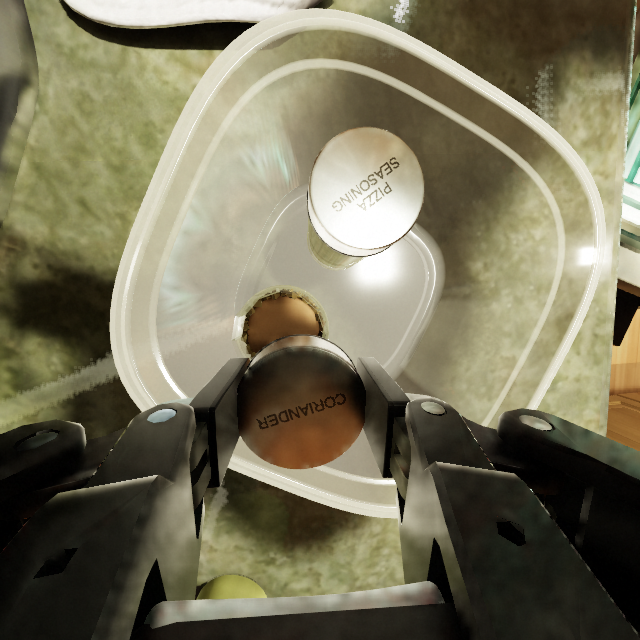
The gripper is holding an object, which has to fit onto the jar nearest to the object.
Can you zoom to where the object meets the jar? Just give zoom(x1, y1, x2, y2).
zoom(100, 180, 460, 540)
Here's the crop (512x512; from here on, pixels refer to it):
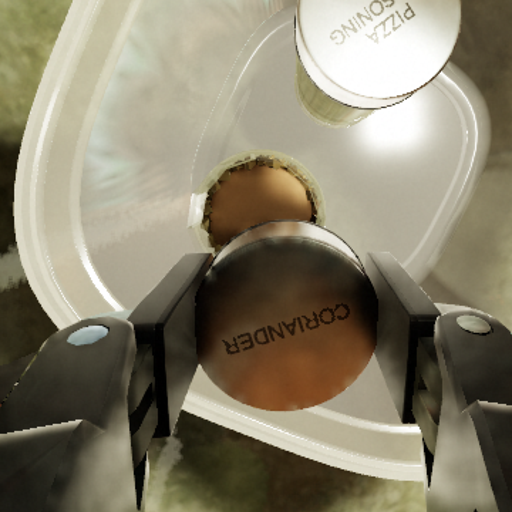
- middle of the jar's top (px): [256, 222]
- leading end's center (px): [286, 300]
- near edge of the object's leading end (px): [302, 219]
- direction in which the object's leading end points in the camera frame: [-0.07, -0.15, 0.99]
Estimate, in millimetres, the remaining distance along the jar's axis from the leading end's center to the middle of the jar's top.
Unclear from nearly end-on: probably 0 to 7 mm. A look from the side would help.
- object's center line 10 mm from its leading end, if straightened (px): [286, 316]
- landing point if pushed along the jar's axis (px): [286, 293]
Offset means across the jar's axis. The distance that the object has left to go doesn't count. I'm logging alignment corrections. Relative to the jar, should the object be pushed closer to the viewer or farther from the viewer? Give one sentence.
It should be pushed closer to the viewer.
